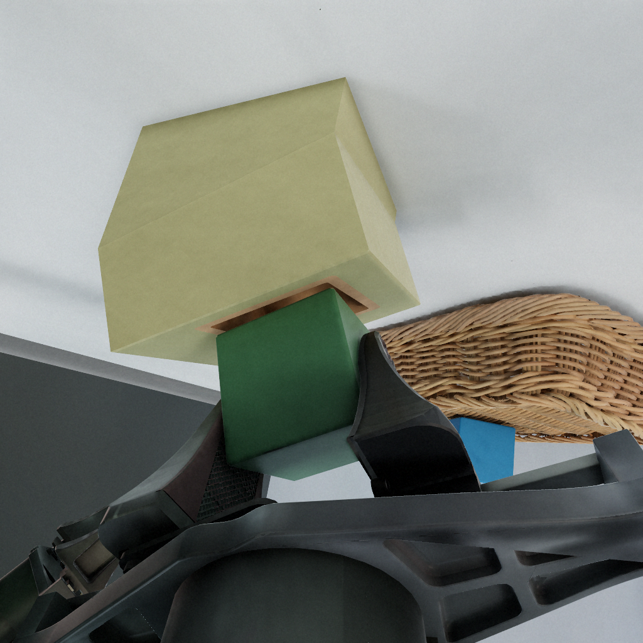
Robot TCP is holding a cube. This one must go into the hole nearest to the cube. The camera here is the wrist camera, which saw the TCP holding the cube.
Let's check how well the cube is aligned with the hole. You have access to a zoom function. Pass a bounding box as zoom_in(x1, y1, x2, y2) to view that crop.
zoom_in(170, 210, 460, 500)
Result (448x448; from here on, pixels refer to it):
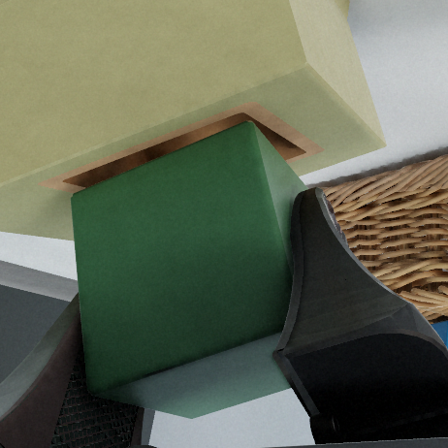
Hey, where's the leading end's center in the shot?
x=200, y=194
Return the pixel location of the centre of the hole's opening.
x=193, y=165
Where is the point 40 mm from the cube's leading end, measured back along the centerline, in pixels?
x=231, y=339
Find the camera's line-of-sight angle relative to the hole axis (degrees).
73°
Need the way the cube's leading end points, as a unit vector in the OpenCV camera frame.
[-0.20, -0.84, 0.49]
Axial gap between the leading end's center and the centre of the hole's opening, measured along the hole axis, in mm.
8.8 mm
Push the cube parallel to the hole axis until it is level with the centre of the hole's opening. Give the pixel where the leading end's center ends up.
x=193, y=163
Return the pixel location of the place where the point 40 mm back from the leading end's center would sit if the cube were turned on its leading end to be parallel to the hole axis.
x=236, y=344
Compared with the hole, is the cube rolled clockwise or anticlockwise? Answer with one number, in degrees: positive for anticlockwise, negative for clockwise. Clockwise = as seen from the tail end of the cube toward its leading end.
-3
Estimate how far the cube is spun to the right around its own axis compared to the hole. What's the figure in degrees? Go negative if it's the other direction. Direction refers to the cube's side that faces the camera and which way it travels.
3
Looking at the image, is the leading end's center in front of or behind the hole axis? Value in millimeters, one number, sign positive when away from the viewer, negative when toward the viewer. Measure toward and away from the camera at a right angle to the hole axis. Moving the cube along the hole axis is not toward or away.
-2.3
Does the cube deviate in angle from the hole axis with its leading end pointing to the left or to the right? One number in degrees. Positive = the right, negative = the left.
1
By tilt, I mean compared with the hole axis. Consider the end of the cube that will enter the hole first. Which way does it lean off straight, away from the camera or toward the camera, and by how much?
Away from the camera, 14°
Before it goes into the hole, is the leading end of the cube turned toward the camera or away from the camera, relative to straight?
away
